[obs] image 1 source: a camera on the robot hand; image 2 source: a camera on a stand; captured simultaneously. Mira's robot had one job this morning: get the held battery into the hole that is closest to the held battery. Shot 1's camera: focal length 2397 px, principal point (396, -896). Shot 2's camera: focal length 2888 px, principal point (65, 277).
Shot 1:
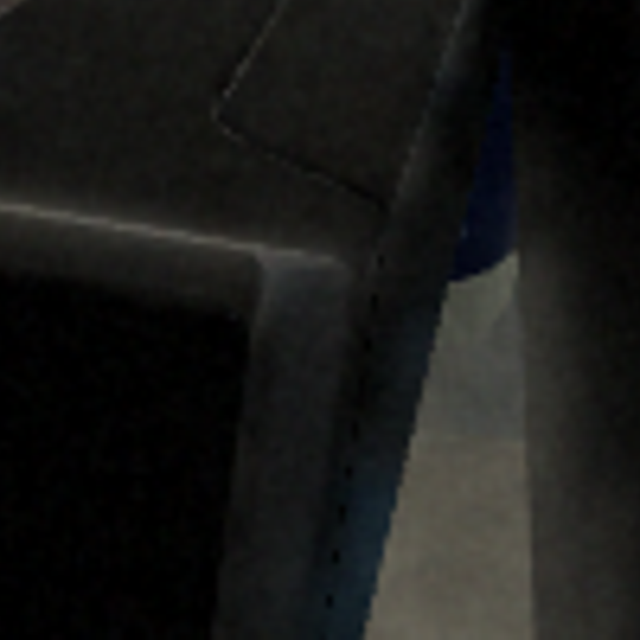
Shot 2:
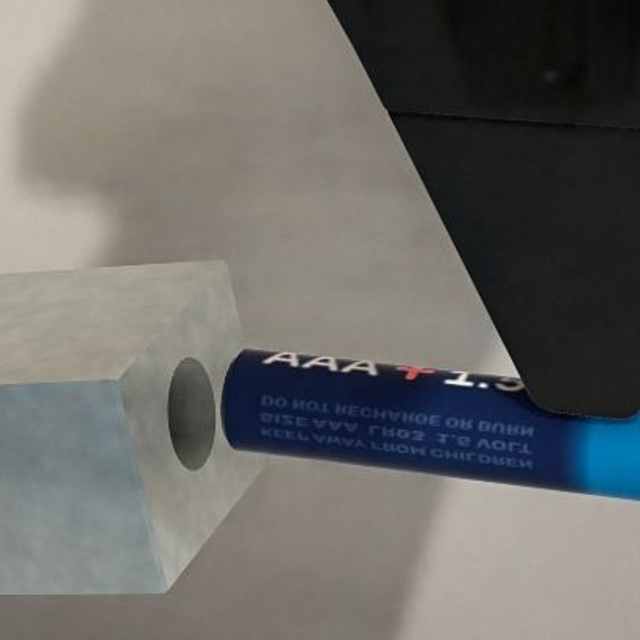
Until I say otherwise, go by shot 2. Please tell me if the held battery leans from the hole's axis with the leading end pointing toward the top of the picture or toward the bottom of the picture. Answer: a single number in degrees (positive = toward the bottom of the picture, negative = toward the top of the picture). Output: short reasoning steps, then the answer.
Leading end at (237, 398)
30 mm back along its center line: (514, 431)
If it were straight, that would be at (509, 387)
The difference has a component of 43.9 px toward the bottom of the picture
At about 9.92 px/mm, that's 43.9 / 9.92 = 4.4 mm
Its back end leans asin(4.4 / 30) = 8° that way, so its leading end points toward the top of the picture
So: -8

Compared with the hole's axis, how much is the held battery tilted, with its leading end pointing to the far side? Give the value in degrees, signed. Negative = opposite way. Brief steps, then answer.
If it were straight, the held battery would be seen about 66° from end-on
It's seen about 70° from end-on
Its back end leans 70 - 66 = 4° to the far side, so its leading end points to the near side
So: -4

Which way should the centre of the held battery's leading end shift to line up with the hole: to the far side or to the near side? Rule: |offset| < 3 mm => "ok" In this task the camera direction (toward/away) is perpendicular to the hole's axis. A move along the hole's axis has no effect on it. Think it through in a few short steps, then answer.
Shot 2: leading end at (237, 398), hole at (192, 414)
Shot 1: leading end at (425, 213), hole at (413, 251)
Let g be the gap along the axis, d the offset away from shot 2's camera, and s the offset downward in shot 2
s ≈ -1.4 mm
In shot 2 it looks 4.8 mm out along the axis: 0.91 g + 0.42 d = 4.8
In shot 1 it looks 0.2 mm across the axis (right is positive): -0.96 d + 0.28 s = 0.2
Solving: g = 5.6 mm, d = -0.6 mm
So: ok
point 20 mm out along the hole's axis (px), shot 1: (457, 16)
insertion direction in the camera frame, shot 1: [-0.12, 0.87, 0.48]
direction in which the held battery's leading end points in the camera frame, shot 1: [-0.12, 0.93, 0.33]
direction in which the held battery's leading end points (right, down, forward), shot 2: [-0.91, -0.09, 0.41]
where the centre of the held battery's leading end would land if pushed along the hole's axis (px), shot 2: (188, 400)
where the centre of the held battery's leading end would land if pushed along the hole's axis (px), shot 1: (413, 276)
